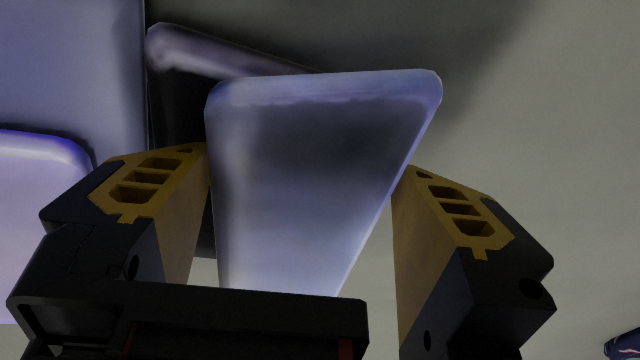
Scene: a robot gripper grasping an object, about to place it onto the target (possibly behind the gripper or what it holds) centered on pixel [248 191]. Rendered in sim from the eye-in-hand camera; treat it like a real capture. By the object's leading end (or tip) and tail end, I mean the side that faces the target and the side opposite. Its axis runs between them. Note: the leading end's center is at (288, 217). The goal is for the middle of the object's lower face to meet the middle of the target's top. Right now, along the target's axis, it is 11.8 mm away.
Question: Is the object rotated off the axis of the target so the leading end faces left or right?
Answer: right
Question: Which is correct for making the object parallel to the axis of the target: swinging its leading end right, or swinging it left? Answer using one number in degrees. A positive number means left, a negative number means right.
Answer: +10
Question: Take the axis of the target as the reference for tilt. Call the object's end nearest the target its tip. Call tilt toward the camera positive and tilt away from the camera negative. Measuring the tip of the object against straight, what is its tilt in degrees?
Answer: -3°
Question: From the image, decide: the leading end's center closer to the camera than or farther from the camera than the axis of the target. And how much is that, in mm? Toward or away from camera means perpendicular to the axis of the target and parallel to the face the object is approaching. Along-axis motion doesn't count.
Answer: 6 mm farther
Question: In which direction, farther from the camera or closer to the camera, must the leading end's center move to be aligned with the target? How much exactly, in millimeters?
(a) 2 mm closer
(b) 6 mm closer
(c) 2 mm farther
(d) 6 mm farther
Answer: b
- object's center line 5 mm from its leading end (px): (287, 226)
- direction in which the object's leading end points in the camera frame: [0.03, -0.77, 0.64]
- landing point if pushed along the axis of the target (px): (285, 195)
